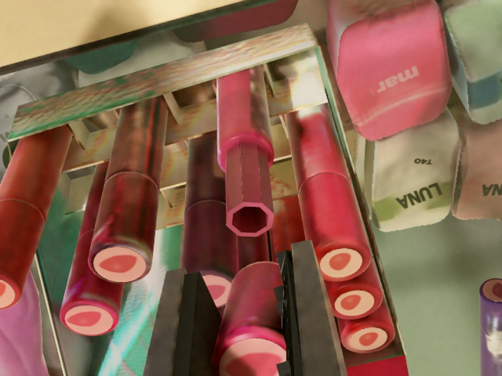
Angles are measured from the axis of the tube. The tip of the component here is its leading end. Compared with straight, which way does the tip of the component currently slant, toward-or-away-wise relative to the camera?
Away from the camera

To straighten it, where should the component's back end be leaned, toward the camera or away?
It should be leaned away from the camera.

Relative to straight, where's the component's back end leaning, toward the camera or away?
It's leaning toward the camera.

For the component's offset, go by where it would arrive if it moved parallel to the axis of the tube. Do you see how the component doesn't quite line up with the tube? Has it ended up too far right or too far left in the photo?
It's ended up too far right.

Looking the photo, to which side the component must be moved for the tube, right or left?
Left

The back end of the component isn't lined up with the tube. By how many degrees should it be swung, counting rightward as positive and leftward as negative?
+6°

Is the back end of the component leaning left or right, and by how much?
Left, 6°
